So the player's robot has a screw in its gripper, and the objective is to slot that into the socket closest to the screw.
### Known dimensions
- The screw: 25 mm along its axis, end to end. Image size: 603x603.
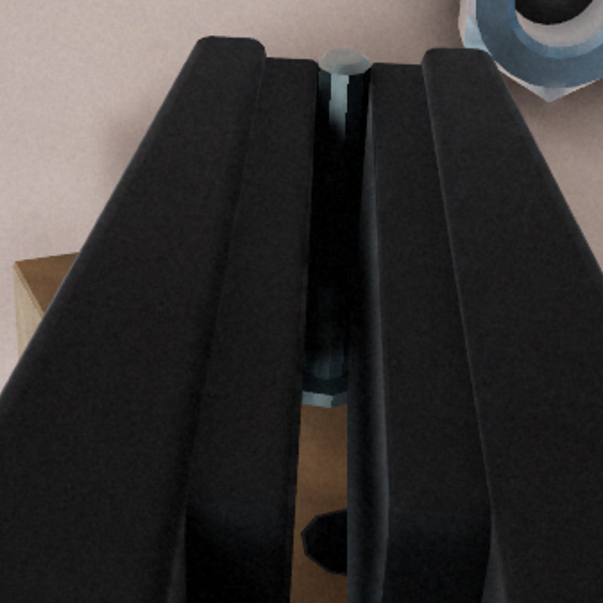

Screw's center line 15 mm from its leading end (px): (335, 206)
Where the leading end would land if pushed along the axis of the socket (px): (311, 524)
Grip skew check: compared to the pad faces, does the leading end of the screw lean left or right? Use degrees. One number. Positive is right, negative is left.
0
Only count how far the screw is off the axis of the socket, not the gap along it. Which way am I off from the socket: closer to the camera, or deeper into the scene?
Deeper into the scene.
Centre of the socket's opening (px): (351, 542)
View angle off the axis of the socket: 49°
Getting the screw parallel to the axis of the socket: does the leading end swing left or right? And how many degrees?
1° left
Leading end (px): (324, 392)
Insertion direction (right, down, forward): [-0.07, 0.85, 0.52]
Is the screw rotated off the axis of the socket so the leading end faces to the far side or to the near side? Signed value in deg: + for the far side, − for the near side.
+8
